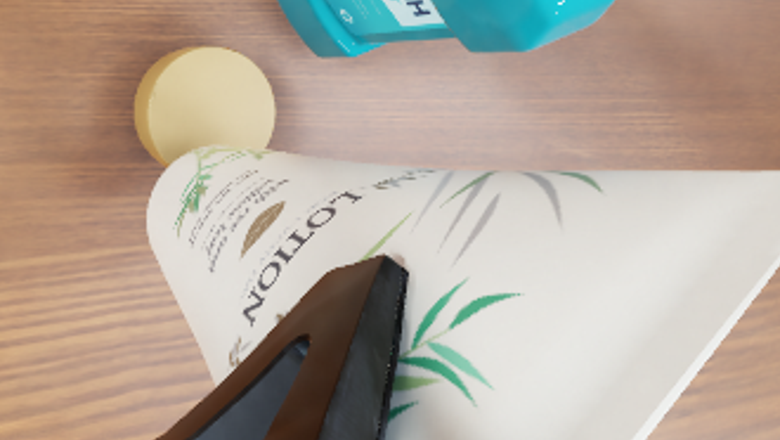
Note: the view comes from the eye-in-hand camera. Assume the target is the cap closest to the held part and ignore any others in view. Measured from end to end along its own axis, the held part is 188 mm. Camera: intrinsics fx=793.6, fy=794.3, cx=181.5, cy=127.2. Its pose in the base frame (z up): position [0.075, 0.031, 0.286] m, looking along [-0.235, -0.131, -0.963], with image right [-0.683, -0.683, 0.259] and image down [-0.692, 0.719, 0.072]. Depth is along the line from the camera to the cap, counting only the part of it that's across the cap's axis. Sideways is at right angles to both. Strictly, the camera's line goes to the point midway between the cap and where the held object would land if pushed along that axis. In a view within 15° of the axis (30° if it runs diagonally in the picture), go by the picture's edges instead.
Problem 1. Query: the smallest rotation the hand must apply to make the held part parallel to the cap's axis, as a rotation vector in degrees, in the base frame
[2, -6, 0]
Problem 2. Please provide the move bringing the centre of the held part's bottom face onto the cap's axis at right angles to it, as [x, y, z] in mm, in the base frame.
[21.6, -25.5, 0.0]
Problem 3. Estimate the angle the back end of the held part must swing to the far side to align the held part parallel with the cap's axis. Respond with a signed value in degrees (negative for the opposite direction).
+6.3
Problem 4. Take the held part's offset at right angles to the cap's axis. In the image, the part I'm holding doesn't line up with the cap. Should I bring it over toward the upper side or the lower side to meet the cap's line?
upper
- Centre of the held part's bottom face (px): (218, 217)
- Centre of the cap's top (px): (213, 114)
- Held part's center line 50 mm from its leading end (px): (257, 243)
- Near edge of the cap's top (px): (151, 88)
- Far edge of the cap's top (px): (272, 138)
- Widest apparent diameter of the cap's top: 137 px
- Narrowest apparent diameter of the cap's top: 129 px
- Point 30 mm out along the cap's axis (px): (241, 119)
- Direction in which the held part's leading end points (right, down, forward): [-0.16, -0.02, 0.99]
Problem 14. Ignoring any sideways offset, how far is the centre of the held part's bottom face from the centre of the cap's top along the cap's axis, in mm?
Hard to tell at this size: probably 3 to 32 mm. A closer look would help.
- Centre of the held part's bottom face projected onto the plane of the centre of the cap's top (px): (205, 209)
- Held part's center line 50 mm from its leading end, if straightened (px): (275, 251)
